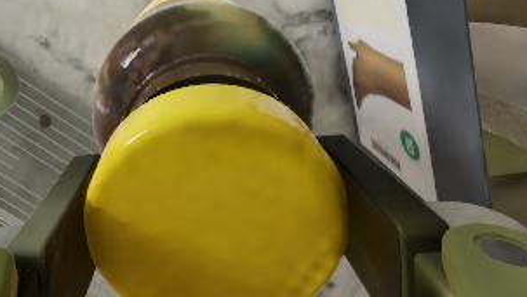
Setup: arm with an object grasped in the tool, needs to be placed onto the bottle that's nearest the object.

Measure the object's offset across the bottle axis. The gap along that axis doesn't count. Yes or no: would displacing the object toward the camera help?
Yes
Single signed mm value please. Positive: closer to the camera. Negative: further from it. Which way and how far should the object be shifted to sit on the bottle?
3.1
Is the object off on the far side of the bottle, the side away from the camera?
Yes
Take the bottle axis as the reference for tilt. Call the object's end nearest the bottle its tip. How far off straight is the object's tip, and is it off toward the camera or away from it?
4°, toward the camera
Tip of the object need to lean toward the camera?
No
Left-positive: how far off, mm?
0.9 mm
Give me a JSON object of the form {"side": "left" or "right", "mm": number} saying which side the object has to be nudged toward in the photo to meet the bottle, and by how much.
{"side": "right", "mm": 0.9}
